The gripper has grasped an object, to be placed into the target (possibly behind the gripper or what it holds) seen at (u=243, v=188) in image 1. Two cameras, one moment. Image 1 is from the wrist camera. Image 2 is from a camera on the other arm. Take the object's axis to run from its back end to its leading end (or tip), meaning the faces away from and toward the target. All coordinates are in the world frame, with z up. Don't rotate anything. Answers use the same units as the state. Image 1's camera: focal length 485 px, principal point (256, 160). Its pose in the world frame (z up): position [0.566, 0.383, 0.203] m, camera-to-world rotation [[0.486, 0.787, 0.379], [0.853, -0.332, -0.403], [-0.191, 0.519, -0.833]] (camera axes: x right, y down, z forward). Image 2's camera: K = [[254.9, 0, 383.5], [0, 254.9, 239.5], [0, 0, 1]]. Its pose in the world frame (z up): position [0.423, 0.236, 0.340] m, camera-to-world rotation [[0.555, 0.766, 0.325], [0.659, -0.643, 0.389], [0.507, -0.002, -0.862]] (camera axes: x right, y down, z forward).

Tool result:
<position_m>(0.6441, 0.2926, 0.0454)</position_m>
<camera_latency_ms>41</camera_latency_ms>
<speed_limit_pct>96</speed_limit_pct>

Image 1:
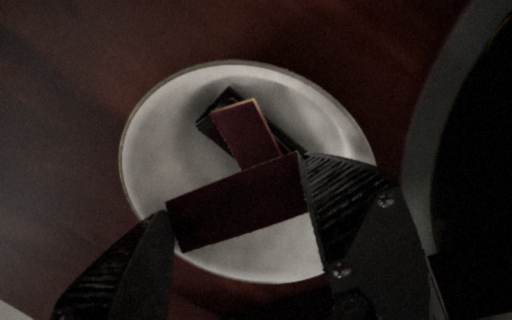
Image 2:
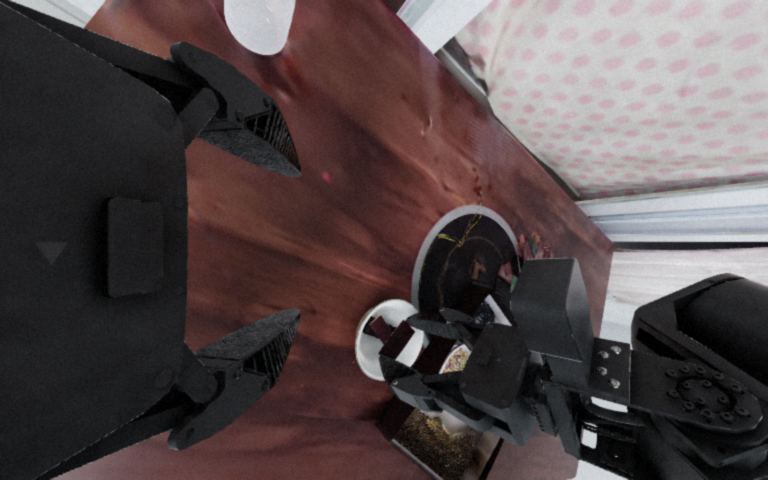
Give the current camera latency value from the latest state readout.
41 ms
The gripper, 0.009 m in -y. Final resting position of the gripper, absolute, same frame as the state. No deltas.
(0.6441, 0.2836, 0.0454)
